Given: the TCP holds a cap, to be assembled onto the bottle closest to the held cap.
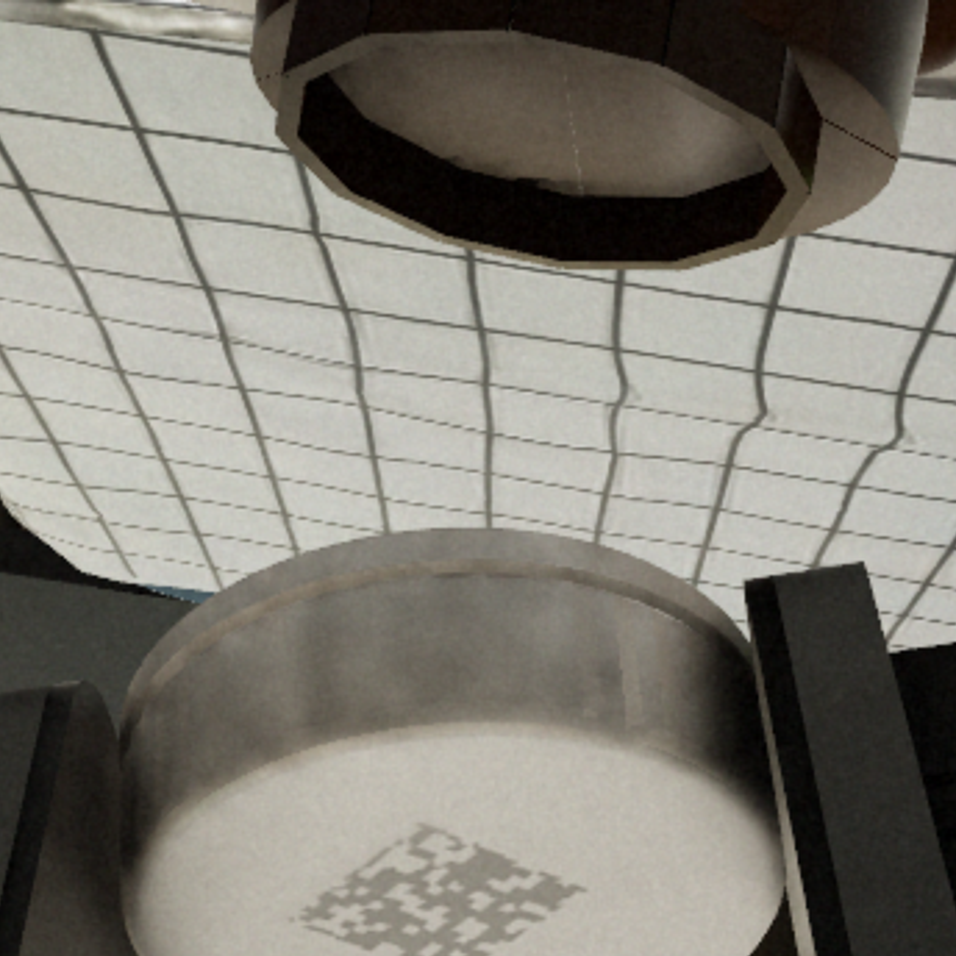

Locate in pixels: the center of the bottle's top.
[538, 162]
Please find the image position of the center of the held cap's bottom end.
[446, 736]
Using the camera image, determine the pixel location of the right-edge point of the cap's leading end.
[760, 741]
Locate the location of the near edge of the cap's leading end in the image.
[449, 524]
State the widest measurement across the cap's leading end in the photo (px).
649 px
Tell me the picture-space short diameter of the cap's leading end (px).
380 px
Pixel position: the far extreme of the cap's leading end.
[443, 906]
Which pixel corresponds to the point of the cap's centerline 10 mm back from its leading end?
[456, 877]
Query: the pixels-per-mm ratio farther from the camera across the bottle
6.8
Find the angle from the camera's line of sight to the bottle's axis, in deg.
66°
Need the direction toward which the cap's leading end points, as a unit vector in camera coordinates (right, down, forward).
[-0.08, -0.79, 0.61]
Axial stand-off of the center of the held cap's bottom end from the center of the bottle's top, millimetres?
35.0 mm
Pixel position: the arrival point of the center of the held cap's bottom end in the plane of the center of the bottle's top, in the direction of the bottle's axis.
[541, 199]
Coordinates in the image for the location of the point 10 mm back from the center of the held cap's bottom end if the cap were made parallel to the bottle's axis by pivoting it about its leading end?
[417, 900]
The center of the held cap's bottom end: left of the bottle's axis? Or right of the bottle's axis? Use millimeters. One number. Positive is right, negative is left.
+0.6
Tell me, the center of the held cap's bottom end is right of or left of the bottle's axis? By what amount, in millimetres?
Right, 0.6 mm
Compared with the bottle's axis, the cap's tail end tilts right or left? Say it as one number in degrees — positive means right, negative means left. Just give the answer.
+11
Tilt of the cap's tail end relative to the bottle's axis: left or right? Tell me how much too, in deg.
Right, 11°
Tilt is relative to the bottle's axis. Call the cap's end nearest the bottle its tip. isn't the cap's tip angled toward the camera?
no
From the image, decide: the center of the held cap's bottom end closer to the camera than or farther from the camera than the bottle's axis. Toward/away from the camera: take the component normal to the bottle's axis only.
Farther
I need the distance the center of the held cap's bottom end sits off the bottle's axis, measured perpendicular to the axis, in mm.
5.5 mm
